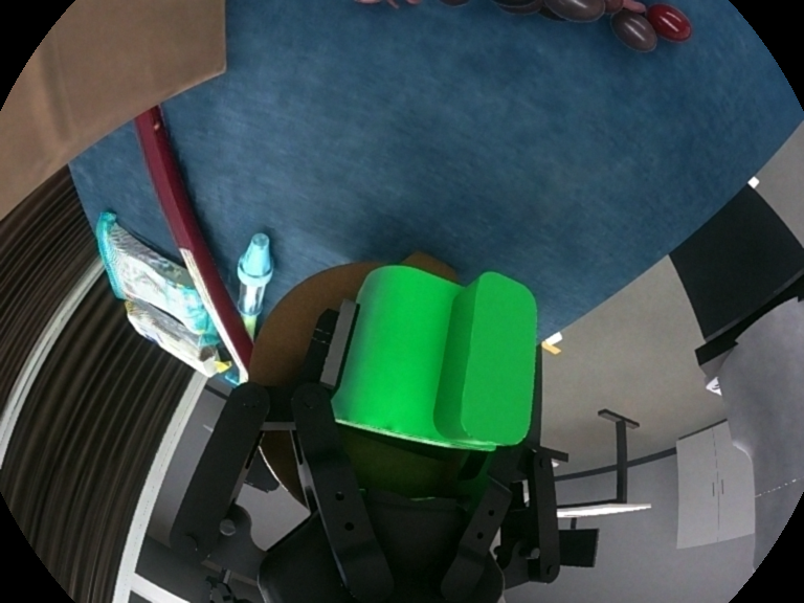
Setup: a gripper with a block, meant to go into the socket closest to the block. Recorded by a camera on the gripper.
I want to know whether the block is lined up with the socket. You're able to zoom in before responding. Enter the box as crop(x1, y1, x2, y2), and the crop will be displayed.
crop(250, 110, 600, 460)
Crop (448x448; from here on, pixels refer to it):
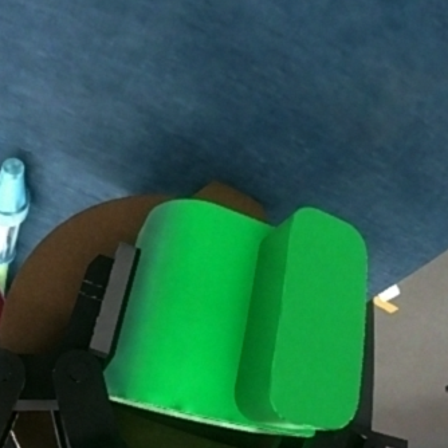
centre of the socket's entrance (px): [200, 353]
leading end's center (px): [196, 334]
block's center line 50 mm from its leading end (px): [262, 300]
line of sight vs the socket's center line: 30.2 deg
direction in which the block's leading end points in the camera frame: [-0.33, 0.37, 0.87]
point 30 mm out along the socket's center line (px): [240, 327]
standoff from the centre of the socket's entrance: 7.4 mm
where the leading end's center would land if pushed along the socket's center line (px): [188, 340]
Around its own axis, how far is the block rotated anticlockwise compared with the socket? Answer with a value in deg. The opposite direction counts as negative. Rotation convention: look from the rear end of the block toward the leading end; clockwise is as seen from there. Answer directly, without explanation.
5.5
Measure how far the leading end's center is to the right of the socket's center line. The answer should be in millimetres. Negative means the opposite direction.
-5.2
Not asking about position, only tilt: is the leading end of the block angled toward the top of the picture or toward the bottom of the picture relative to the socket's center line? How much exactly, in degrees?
up, 9.5 deg
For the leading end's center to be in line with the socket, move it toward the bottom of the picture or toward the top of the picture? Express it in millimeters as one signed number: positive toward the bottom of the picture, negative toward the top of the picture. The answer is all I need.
4.5
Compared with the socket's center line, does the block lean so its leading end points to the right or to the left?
right
